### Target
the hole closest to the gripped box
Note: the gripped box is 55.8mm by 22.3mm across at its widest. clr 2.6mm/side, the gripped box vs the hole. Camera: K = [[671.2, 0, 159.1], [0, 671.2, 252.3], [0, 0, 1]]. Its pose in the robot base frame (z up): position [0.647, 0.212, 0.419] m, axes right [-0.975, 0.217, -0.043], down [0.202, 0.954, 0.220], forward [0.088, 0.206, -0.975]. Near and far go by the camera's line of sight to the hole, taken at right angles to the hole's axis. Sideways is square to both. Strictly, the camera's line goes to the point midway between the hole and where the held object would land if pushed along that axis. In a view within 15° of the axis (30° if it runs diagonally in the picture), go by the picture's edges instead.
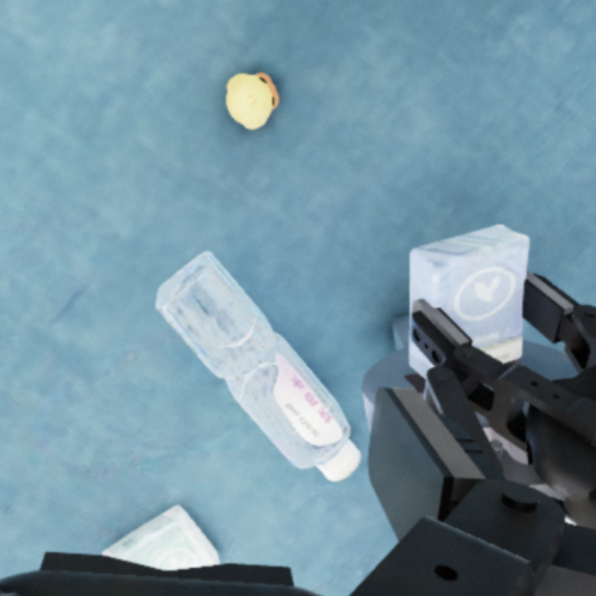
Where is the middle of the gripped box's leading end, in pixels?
(465, 363)

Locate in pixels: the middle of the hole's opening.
(466, 375)

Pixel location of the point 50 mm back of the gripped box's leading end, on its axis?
(467, 286)

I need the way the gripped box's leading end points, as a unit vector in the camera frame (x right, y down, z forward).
[0.19, 0.87, 0.46]

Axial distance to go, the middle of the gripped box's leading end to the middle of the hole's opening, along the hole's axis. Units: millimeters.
7.3 mm

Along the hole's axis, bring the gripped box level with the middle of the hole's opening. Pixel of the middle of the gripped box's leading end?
(467, 375)

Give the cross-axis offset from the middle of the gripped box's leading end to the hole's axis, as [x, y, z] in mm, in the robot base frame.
[0.0, 0.0, -0.4]

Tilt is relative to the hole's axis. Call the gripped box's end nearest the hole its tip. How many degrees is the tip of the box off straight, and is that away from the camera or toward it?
14°, away from the camera

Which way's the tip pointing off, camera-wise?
Away from the camera.

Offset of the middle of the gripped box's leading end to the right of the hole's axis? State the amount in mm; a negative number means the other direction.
0.2

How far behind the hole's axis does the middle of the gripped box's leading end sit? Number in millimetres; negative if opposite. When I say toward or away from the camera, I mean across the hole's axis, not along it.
-0.4

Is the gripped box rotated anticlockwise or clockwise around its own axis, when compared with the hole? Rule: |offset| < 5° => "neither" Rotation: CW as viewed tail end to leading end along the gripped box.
anticlockwise

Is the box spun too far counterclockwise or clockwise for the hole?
Counterclockwise

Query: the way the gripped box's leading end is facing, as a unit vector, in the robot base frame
[0.03, 0.96, -0.27]

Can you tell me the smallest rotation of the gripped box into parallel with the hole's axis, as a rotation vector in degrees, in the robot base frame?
[15, 0, 2]
